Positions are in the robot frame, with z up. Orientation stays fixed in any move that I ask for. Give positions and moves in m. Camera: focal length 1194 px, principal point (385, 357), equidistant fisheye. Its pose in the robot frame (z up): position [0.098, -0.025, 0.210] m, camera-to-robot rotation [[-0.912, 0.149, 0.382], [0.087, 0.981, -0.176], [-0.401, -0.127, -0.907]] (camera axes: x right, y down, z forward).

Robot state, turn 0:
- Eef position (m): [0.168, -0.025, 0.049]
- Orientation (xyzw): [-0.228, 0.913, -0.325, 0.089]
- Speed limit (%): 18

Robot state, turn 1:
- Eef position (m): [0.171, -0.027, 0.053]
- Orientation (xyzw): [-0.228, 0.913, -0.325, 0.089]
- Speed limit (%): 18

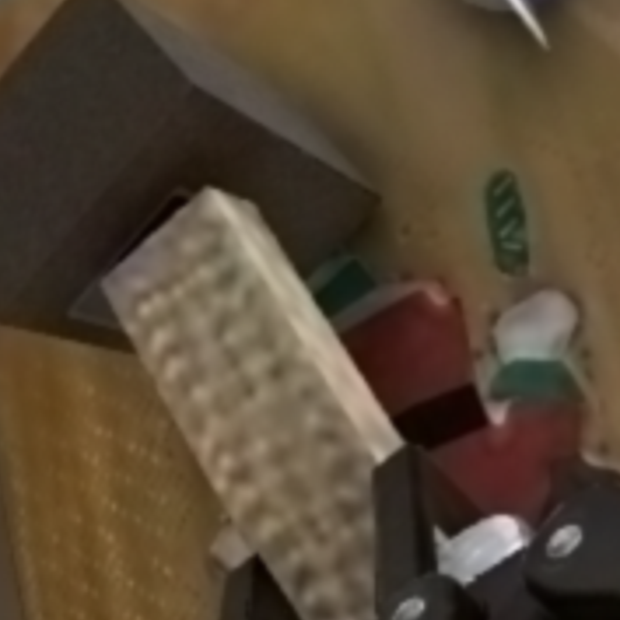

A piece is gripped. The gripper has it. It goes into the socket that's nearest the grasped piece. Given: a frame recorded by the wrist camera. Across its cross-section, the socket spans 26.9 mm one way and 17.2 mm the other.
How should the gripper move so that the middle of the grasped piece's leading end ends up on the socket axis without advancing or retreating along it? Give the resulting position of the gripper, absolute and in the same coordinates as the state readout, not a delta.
[0.178, -0.022, 0.043]
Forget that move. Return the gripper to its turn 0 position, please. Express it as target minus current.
[-0.003, 0.002, -0.004]
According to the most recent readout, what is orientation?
[-0.228, 0.913, -0.325, 0.089]
